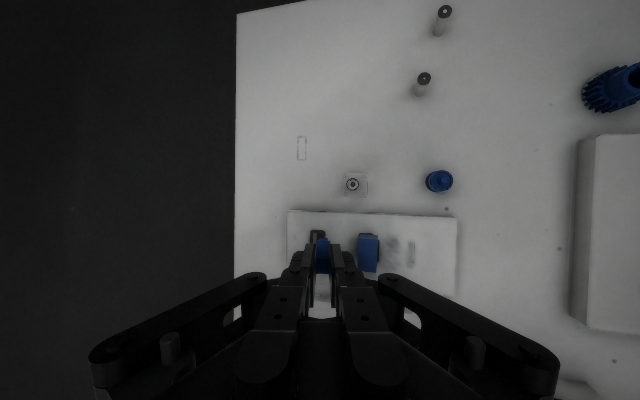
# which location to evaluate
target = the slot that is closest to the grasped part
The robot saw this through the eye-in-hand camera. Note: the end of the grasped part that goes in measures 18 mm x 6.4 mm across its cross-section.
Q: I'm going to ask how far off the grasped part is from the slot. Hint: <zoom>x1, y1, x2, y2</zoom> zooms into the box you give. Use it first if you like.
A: <zoom>270, 220, 370, 320</zoom>
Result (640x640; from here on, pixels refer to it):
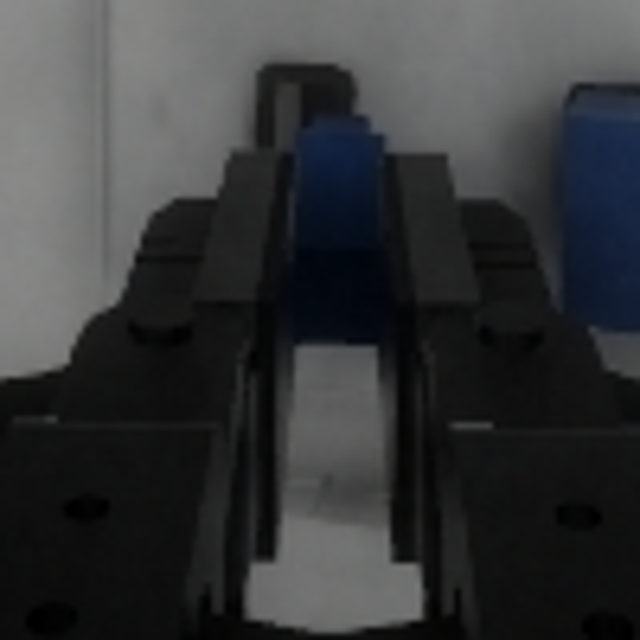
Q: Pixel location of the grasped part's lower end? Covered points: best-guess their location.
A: (337, 191)
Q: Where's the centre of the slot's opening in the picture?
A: (304, 167)
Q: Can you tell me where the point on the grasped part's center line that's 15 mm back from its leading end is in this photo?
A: (337, 246)
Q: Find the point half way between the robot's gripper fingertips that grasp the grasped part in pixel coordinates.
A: (337, 272)
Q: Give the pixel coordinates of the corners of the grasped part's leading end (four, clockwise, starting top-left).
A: (311, 113), (369, 115), (363, 268), (306, 266)
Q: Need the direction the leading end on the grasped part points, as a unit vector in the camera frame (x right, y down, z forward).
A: [0.01, -0.17, 0.99]
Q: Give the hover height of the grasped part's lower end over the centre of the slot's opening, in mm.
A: 3.3 mm
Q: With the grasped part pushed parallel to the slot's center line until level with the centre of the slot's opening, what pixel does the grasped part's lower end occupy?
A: (344, 185)
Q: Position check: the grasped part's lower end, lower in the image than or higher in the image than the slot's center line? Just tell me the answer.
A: Lower
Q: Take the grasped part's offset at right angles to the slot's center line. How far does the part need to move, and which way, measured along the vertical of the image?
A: 1.8 mm toward the top
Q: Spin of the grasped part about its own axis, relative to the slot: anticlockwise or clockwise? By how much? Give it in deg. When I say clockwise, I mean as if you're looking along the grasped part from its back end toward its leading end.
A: Clockwise, 2°
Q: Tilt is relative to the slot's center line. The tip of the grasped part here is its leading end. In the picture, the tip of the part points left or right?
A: left
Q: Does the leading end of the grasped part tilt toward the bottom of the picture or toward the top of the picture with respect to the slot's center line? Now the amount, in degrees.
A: Up, 8°
